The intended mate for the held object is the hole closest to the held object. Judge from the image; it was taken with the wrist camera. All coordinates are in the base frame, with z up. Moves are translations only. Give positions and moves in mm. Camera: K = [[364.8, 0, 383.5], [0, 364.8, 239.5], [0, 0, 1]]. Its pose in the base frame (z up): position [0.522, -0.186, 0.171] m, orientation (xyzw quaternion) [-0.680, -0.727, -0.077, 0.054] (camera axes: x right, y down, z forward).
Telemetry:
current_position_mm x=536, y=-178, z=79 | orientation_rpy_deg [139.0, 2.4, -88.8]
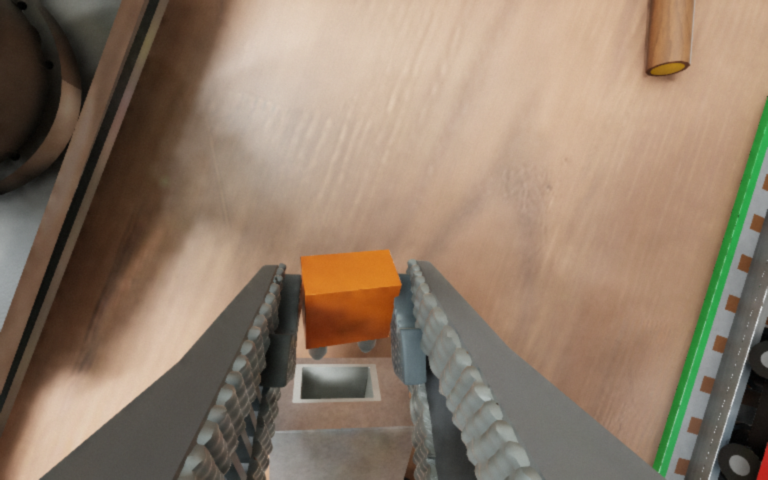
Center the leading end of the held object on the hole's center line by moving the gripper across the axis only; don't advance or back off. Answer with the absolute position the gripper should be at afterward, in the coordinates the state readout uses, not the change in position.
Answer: x=534, y=-178, z=76
